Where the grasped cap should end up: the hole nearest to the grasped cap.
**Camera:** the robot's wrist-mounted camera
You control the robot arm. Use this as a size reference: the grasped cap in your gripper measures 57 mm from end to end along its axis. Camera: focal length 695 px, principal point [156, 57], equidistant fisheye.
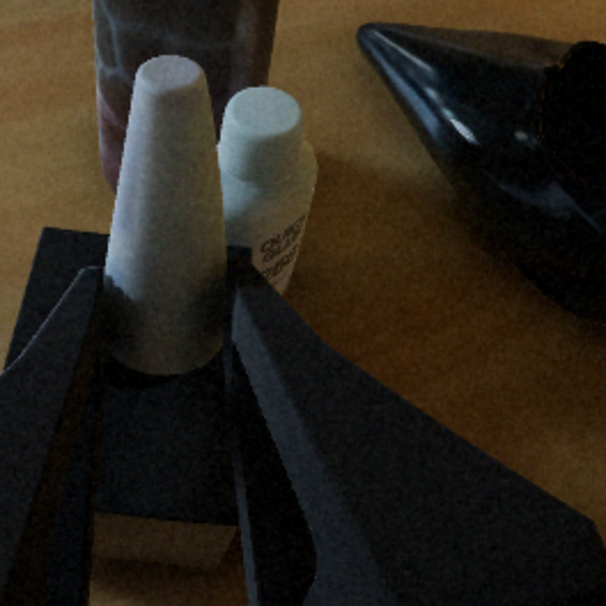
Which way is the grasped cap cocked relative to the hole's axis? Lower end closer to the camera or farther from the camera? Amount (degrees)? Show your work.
If it were straight, the grasped cap would be seen about 30° from end-on
It's seen about 34° from end-on
Its top leans 34 - 30 = 4° farther from the camera, so its lower end points closer to the camera
Answer: 4 deg closer

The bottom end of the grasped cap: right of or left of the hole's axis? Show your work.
Lower end at [162, 326], hole at [134, 337]
Gap along the axis ≈ 9.8 mm
Pushed straight in, it lands at [161, 351]
Its miss has a component of 27.0 px right
Scale that way ≈ 5.16 px/mm
Offset = 27.0 / 5.16 = 5.2 mm
Answer: right

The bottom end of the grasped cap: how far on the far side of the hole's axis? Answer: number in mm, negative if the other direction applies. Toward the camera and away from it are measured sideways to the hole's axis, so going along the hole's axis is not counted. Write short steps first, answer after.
Lower end at [162, 326], hole at [134, 337]
Gap along the axis ≈ 9.8 mm
Pushed straight in, it lands at [161, 351]
Its miss has a component of 13.0 px closer to the camera
Scale that way ≈ 4.39 px/mm
Offset = 13.0 / 4.39 = 3.0 mm
Answer: -3.0

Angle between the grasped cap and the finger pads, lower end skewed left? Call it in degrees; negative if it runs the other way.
0

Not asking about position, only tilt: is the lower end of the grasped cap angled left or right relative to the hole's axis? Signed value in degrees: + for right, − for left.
0

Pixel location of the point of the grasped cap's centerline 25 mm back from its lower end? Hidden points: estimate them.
[165, 237]

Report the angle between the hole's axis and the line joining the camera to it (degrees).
29

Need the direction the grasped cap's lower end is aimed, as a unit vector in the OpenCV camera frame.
[-0.01, 0.83, 0.55]

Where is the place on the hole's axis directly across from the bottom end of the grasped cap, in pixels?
[134, 312]

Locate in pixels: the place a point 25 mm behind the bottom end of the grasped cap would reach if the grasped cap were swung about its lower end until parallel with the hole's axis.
[166, 245]
